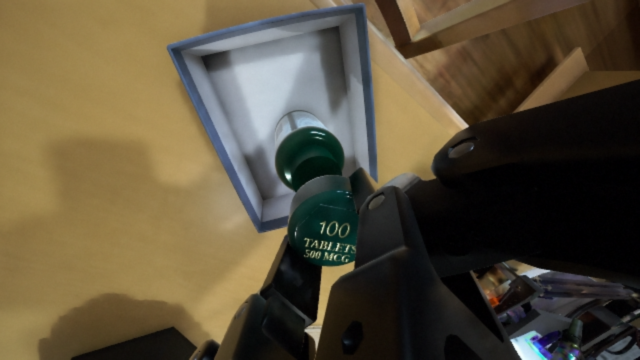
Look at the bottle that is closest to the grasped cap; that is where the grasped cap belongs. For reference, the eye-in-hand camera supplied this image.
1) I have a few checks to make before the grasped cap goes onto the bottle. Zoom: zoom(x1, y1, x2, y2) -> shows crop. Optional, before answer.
zoom(250, 120, 410, 280)
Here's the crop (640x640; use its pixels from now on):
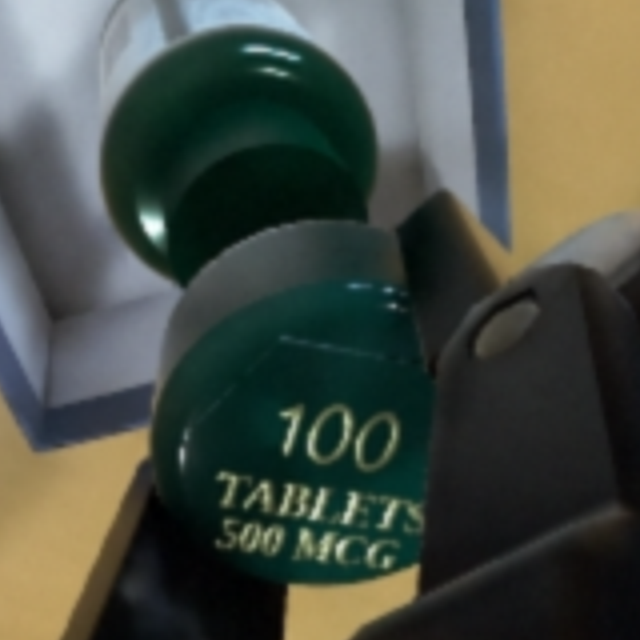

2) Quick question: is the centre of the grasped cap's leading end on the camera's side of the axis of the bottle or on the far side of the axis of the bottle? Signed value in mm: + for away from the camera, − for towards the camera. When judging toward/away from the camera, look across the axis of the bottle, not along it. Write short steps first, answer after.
Leading end at [319, 363], bottle at [270, 239]
Gap along the axis ≈ 26.2 mm
Pushed straight on, it lands at [278, 261]
Its miss has a component of 22.9 px away from the camera
Scale that way ≈ 5.64 px/mm
Offset = 22.9 / 5.64 = 4.1 mm
=> 4.1

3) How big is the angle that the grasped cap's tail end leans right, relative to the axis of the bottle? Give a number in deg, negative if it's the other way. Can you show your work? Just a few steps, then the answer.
Leading end at [319, 363]
10 mm back along its center line: [330, 412]
If it were straight, that would be at [340, 415]
The difference has a component of 8.1 px left
At about 8.79 px/mm, that's 8.1 / 8.79 = 0.9 mm
Its tail end leans asin(0.9 / 10) = 5° that way, so its leading end points right
=> -5

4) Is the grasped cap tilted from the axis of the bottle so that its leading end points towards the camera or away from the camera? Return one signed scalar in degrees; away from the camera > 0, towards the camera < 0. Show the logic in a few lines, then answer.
If it were straight, the grasped cap would be seen about 39° from end-on
It's seen about 34° from end-on
Its tail end leans 39 - 34 = 5° towards the camera, so its leading end points away from the camera
=> 5
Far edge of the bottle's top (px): [302, 318]
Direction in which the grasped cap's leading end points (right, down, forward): [-0.08, -0.41, 0.91]
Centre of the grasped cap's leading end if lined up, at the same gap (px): [310, 338]
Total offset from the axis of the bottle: 4.1 mm
